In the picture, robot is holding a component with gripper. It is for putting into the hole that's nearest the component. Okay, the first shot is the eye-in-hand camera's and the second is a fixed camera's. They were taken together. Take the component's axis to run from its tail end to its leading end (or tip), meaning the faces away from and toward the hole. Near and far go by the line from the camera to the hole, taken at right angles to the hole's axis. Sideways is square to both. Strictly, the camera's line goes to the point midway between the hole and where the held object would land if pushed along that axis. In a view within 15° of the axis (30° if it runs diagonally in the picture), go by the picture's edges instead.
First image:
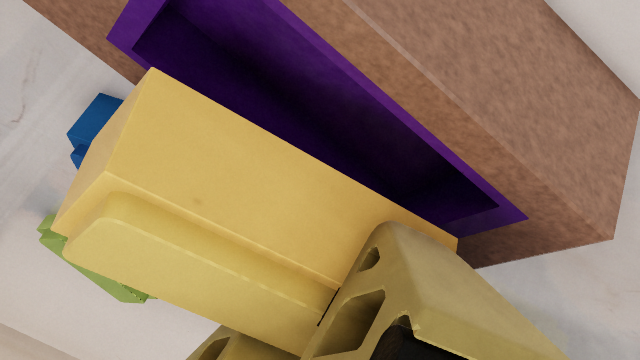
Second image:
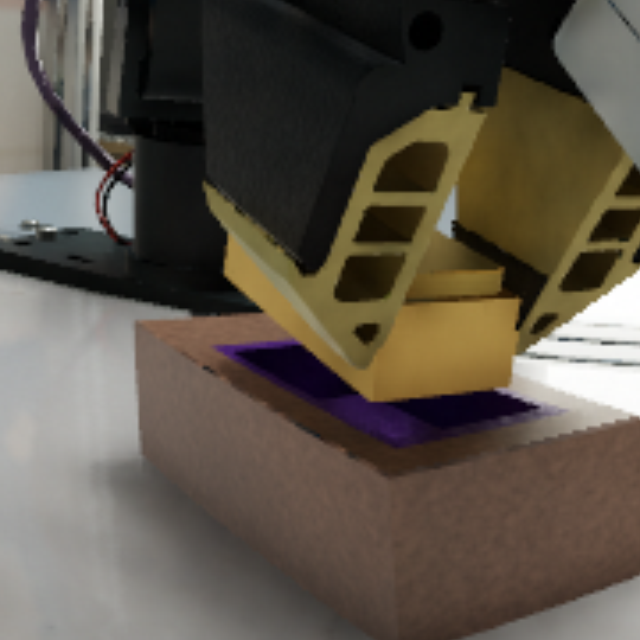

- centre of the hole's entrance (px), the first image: (309, 125)
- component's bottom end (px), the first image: (276, 189)
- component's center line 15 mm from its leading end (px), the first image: (254, 261)
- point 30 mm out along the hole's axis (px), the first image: (237, 255)
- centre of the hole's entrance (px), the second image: (375, 381)
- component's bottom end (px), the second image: (356, 330)
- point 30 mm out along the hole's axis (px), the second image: (374, 242)
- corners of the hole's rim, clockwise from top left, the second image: (230, 351), (363, 337), (544, 408), (392, 438)
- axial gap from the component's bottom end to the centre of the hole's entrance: 12.2 mm
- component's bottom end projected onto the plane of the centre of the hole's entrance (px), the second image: (357, 386)
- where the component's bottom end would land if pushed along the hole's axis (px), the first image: (302, 141)
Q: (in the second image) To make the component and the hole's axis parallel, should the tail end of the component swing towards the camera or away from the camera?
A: away
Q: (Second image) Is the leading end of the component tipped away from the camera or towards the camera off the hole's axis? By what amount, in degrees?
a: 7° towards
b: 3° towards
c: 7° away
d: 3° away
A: c
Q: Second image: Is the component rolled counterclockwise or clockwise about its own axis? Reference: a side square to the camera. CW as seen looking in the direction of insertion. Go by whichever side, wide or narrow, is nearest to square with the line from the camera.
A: counterclockwise
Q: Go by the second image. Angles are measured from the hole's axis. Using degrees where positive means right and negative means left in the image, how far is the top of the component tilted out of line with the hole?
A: 8°
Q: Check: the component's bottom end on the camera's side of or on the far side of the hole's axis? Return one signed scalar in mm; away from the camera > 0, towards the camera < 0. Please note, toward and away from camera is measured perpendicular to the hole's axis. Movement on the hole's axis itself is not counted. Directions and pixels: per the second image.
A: -4.8
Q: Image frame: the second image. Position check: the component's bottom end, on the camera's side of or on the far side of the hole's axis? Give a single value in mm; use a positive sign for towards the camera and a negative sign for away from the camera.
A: 4.8
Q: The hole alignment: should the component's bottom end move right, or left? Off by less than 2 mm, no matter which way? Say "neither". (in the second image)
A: right
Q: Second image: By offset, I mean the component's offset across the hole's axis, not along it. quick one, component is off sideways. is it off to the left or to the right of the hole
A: to the left
